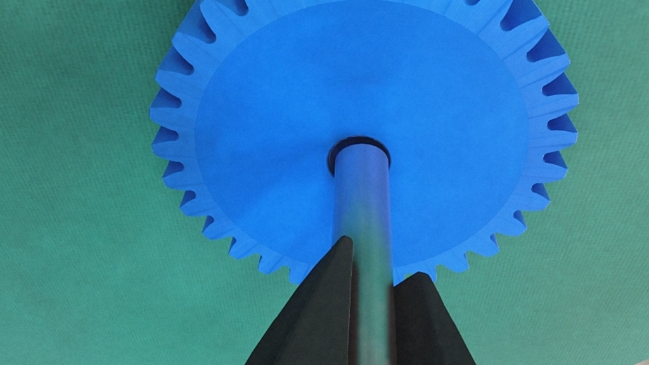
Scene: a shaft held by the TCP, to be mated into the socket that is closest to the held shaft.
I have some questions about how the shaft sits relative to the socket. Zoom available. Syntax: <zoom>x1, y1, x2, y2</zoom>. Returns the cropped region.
<zoom>220, 80, 460, 320</zoom>
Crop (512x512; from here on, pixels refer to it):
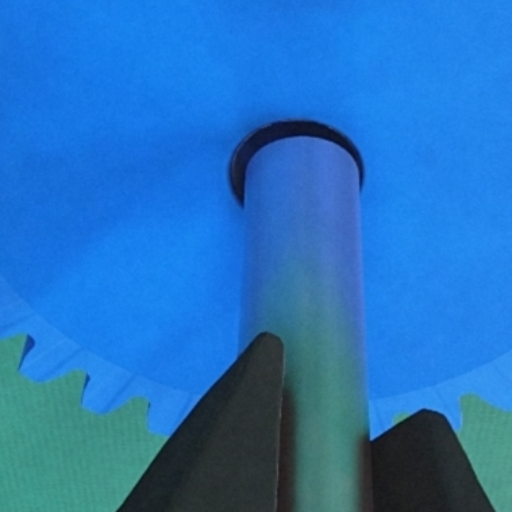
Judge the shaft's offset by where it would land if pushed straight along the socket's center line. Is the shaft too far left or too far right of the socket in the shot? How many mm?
Right, 0.7 mm
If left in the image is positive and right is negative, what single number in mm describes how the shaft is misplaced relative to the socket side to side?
-0.7 mm
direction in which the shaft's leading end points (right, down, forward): [0.05, -0.76, 0.65]
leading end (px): [301, 173]
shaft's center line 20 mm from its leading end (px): [301, 326]
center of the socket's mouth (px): [295, 175]
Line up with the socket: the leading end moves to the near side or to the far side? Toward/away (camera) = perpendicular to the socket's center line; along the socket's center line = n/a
far side
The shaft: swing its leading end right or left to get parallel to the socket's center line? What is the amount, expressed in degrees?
left, 1°
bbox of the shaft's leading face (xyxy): [245, 133, 358, 210]
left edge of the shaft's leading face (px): [245, 174]
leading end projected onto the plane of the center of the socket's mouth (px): [301, 163]
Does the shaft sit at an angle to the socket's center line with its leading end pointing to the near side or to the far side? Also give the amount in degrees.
near side, 9°
